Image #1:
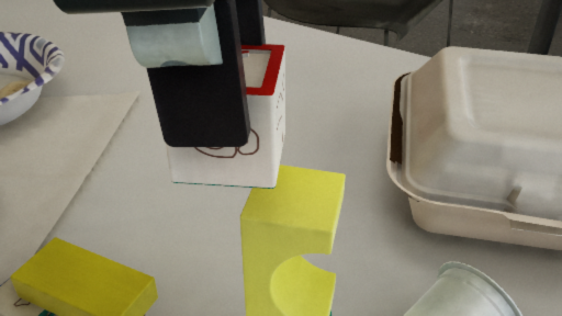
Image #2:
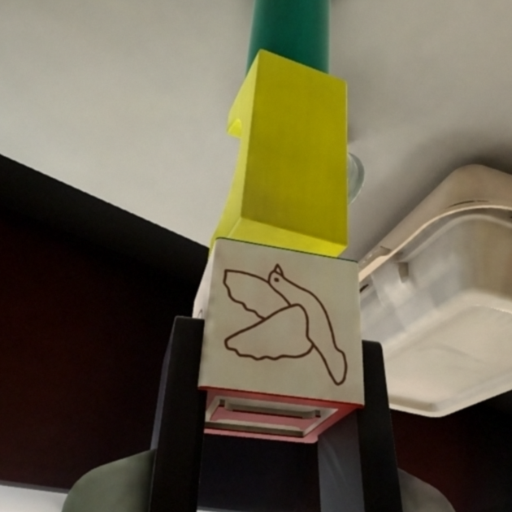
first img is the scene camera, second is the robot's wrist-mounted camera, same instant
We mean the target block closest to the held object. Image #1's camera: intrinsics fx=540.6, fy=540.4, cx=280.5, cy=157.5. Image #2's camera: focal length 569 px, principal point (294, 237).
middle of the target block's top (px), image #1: (295, 193)
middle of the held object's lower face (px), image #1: (231, 155)
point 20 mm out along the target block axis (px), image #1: (296, 143)
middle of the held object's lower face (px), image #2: (271, 282)
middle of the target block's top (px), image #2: (274, 258)
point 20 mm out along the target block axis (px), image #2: (270, 329)
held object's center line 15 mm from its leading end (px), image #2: (268, 346)
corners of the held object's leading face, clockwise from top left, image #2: (216, 235), (359, 261), (314, 318), (194, 300)
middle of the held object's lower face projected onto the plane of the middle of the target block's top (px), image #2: (275, 217)
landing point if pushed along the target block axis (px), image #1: (234, 198)
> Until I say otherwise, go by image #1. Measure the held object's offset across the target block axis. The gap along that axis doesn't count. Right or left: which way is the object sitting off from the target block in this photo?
left
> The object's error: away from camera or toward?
Toward the camera.
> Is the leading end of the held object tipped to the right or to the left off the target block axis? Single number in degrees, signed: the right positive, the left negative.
1
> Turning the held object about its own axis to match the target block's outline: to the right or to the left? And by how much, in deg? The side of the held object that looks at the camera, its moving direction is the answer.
7° left
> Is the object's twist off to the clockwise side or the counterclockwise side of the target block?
counterclockwise
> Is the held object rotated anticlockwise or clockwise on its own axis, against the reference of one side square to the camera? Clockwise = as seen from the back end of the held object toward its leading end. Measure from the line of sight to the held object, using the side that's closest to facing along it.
clockwise
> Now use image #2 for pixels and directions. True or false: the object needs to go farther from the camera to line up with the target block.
True
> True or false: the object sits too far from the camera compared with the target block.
False
